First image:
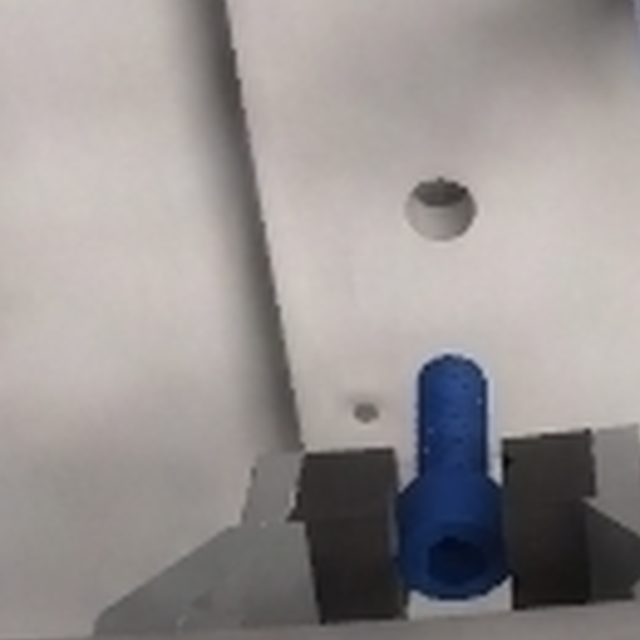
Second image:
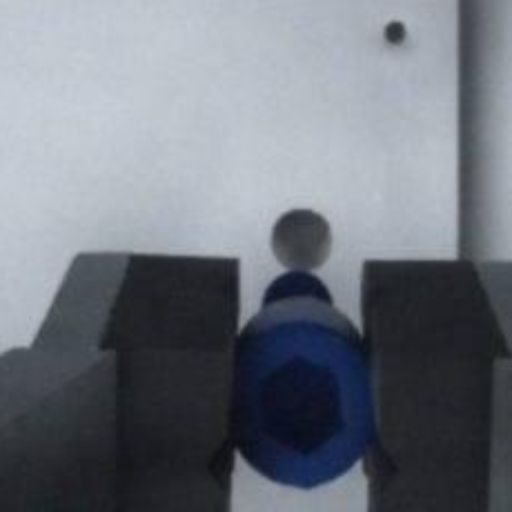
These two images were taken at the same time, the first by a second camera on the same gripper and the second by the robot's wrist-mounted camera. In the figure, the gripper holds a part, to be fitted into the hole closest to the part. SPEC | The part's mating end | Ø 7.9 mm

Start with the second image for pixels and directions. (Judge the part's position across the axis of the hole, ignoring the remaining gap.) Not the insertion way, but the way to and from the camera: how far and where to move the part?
3.5 mm farther from the camera
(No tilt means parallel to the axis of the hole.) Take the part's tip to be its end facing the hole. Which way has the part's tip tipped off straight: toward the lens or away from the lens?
Away from the lens, by 7°.
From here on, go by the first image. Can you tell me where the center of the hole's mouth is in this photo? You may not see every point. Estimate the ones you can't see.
[440, 211]
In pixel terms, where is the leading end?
[451, 381]
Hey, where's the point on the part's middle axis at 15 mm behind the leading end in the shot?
[453, 474]
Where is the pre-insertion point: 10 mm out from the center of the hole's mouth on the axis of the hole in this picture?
[440, 252]
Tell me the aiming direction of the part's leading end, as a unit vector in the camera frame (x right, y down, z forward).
[0.00, -0.57, 0.82]
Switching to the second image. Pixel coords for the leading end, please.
[297, 307]
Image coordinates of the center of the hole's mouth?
[302, 240]
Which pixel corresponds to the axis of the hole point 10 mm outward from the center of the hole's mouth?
[302, 265]
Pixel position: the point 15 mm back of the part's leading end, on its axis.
[299, 352]
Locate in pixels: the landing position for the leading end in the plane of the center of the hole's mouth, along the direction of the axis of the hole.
[297, 215]
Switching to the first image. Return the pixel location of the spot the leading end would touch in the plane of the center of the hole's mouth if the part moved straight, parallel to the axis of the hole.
[449, 234]
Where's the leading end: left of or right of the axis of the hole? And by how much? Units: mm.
1.1 mm right
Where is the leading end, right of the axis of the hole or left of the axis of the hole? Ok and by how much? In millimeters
1.1 mm right
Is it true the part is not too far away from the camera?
No
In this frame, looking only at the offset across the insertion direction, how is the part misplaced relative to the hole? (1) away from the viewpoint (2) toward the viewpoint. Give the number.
1
